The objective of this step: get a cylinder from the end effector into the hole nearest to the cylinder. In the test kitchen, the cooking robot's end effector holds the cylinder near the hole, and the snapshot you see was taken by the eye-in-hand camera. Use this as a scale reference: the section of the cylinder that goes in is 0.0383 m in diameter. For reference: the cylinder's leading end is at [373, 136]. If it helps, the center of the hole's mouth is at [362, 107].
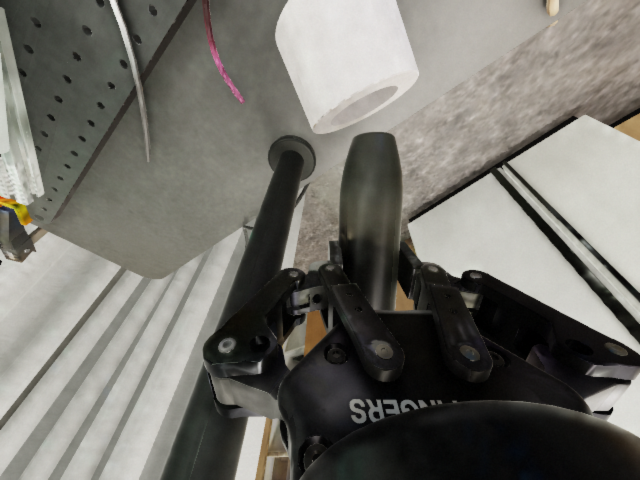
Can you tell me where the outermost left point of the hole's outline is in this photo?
[331, 125]
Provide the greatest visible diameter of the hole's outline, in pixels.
77 px
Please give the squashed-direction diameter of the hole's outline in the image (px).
16 px
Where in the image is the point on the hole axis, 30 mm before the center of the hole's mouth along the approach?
[381, 156]
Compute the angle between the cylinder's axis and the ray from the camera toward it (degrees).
77°
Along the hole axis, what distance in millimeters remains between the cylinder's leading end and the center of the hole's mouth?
17.3 mm
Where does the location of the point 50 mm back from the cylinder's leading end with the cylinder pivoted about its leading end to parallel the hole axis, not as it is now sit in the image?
[401, 212]
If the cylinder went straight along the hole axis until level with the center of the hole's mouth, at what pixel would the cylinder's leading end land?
[362, 107]
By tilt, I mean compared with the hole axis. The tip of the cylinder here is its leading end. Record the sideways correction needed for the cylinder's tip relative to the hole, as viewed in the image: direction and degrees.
Left, 23°
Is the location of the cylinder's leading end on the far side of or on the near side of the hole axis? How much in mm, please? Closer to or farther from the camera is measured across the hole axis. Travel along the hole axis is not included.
Can't tell exactly from this view: somewhere between 8.0 mm to the near side and 4.0 mm to the far side. I'd look again from closer, or from another side.
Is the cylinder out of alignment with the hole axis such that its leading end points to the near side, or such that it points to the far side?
Far side
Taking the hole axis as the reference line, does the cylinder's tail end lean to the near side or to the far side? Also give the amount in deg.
Near side, 8°
